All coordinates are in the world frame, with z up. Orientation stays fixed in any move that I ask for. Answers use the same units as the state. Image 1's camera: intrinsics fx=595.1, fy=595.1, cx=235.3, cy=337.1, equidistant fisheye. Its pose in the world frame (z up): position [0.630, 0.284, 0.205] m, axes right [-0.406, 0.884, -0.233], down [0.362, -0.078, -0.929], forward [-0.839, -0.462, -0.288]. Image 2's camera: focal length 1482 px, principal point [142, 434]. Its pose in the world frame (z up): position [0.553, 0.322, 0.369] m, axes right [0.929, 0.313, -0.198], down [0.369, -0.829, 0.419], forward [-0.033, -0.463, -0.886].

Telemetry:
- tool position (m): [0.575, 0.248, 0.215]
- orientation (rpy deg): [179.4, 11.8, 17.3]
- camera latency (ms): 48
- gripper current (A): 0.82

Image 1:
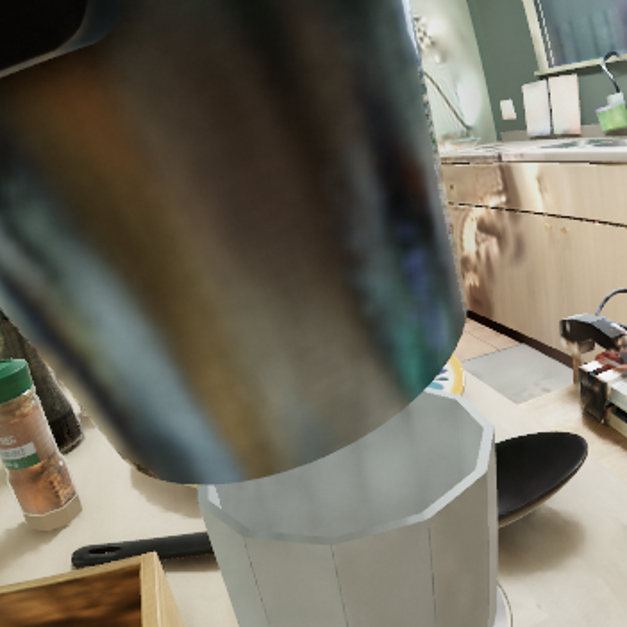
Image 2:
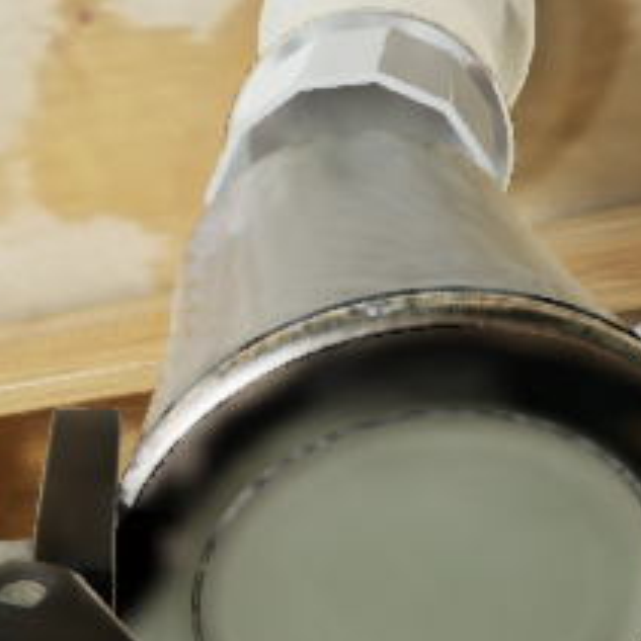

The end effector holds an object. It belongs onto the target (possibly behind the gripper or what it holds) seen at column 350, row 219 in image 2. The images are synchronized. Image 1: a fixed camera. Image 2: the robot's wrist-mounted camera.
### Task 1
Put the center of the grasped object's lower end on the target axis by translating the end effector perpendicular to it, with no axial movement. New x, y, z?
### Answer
[0.572, 0.252, 0.215]
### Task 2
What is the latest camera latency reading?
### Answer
48 ms
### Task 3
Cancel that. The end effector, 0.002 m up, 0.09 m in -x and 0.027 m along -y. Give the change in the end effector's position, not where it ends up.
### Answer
[-0.090, -0.027, 0.002]
